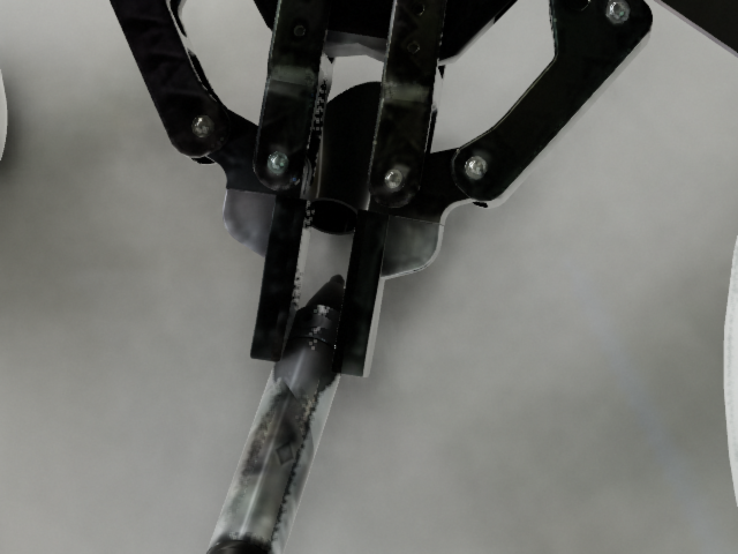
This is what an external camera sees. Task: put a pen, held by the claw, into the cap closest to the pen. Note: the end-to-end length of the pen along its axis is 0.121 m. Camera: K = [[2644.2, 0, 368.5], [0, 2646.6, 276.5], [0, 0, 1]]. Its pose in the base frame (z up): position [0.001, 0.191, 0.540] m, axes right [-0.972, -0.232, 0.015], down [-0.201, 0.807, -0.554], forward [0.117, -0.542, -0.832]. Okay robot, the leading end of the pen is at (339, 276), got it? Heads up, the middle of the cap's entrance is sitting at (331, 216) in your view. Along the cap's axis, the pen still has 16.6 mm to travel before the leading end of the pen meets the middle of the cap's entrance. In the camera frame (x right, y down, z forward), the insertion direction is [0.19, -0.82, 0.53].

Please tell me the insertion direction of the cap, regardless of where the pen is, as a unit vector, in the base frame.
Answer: [0.04, -1.00, 0.02]
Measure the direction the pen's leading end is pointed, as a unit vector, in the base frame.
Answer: [0.03, -0.93, -0.37]
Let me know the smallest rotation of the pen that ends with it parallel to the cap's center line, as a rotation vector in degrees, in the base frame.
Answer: [-23, -1, 0]
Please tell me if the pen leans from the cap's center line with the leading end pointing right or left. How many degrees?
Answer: Right, 3 deg
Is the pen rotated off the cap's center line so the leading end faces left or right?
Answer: Right
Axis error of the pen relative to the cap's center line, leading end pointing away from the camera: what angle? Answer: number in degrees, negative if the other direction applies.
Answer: 22
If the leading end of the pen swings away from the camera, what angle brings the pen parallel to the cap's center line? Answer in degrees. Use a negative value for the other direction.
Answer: -22
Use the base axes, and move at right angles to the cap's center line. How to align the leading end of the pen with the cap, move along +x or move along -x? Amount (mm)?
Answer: +x, 5.3 mm
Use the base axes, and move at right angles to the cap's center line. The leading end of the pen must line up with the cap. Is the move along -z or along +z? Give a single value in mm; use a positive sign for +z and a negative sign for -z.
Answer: 0.0
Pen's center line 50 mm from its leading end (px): (297, 398)
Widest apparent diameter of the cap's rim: 56 px
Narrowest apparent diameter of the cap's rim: 30 px
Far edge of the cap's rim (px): (328, 231)
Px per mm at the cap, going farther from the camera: 2.2
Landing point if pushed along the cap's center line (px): (352, 220)
